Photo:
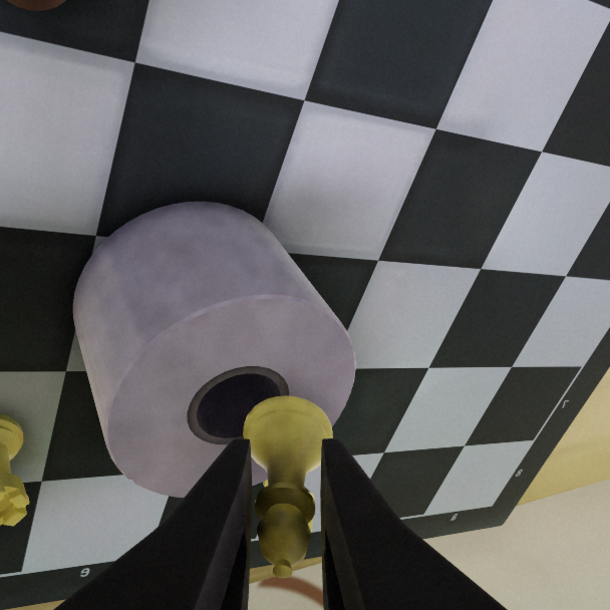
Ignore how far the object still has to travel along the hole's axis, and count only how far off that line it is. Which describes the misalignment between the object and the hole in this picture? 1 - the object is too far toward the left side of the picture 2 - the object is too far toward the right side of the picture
2
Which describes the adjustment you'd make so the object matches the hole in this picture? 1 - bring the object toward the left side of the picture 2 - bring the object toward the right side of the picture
1
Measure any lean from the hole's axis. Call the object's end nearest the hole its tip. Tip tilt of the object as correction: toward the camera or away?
As correction, the tip should be tilted 14° toward the camera.
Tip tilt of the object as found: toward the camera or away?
As found, the tip is tilted 14° away from the camera.
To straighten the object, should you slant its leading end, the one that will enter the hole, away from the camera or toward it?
toward
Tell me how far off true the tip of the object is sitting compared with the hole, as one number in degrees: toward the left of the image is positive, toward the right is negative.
-19°
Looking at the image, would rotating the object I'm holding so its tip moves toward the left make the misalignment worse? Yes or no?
No
